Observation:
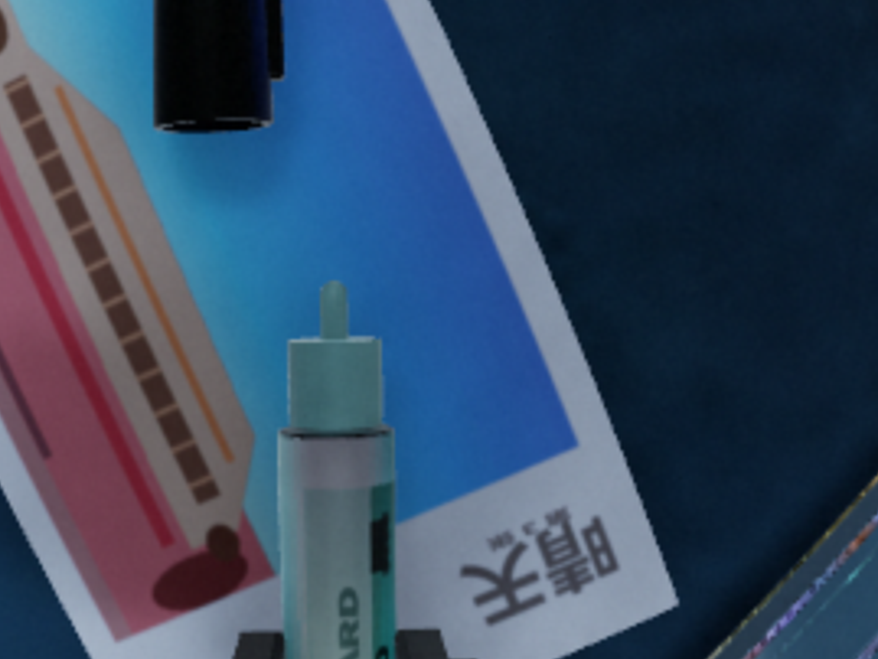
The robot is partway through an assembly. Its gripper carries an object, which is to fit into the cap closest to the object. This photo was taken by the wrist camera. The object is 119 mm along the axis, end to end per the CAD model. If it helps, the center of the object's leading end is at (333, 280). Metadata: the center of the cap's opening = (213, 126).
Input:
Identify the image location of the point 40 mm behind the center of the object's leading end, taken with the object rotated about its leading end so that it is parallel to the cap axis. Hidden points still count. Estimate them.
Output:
(344, 570)
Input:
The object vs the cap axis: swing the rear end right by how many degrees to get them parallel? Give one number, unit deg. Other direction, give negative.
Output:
1.2
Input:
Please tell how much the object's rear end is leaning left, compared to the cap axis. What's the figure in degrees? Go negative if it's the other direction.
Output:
1.2
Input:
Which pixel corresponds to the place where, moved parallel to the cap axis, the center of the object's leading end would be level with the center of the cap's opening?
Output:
(328, 119)
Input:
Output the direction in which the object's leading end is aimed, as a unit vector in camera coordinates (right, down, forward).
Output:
[-0.01, -0.98, -0.18]
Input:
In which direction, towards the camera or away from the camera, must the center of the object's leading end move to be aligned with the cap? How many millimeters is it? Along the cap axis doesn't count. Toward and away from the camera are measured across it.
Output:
Hard to tell from this view: probably between 1.0 mm towards and 15.0 mm away. I'd look again from closer, or from another side.
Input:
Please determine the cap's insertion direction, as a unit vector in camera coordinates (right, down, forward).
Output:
[-0.03, -0.98, -0.21]
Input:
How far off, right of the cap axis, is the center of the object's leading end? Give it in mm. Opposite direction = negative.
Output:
15.3
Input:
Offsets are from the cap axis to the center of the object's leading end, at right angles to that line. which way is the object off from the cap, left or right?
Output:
right
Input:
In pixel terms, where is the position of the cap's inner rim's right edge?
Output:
(265, 124)
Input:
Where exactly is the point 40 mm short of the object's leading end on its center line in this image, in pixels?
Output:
(338, 573)
